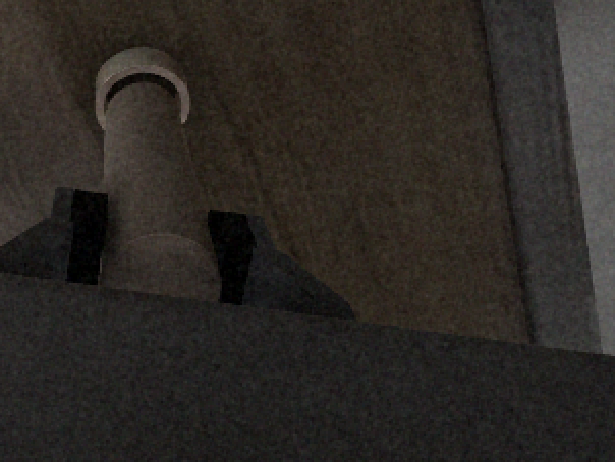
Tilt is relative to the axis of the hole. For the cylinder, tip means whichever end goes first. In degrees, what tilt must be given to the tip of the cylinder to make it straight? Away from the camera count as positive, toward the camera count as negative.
-11°
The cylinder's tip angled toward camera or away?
away
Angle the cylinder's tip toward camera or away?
toward
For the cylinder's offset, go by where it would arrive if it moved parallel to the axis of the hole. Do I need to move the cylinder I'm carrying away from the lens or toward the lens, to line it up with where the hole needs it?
I need to move it away from the lens.
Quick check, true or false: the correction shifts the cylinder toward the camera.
False
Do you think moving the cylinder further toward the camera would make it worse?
Yes
